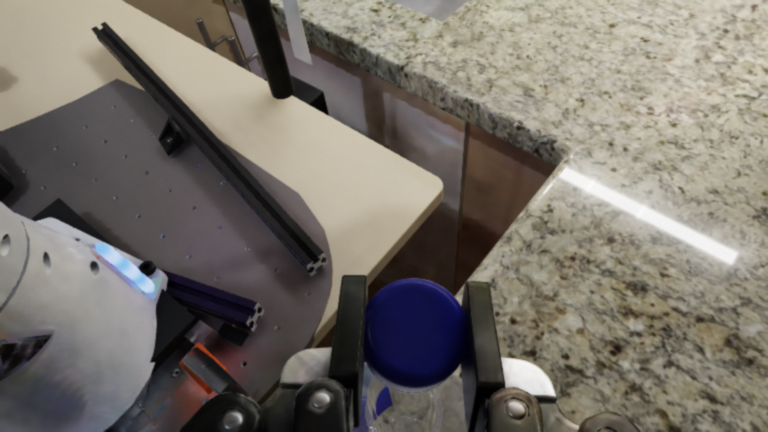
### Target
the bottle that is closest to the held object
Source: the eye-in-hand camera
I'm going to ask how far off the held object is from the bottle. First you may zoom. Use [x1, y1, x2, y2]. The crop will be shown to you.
[300, 222, 510, 432]
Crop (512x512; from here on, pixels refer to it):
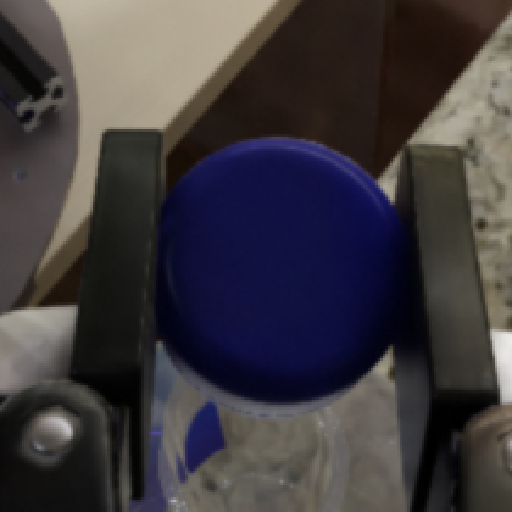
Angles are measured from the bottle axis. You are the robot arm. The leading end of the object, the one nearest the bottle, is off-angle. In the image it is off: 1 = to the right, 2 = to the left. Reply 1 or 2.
2
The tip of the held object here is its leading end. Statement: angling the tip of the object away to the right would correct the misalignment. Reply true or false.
true
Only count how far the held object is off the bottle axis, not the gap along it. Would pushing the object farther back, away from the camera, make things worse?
Yes
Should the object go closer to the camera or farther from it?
Closer
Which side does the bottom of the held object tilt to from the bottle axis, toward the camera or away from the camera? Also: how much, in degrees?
10° away
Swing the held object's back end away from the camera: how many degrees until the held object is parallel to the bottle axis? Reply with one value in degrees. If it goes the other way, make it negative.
10
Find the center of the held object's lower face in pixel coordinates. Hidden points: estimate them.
x=270, y=296
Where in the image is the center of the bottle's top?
x=247, y=424
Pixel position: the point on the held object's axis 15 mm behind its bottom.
x=277, y=272
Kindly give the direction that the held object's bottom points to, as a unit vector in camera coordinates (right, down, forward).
[0.00, 0.42, 0.91]
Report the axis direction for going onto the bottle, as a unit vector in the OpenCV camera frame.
[0.08, 0.56, 0.83]
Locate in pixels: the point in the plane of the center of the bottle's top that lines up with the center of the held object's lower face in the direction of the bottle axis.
x=278, y=372
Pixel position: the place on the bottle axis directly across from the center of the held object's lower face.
x=233, y=355
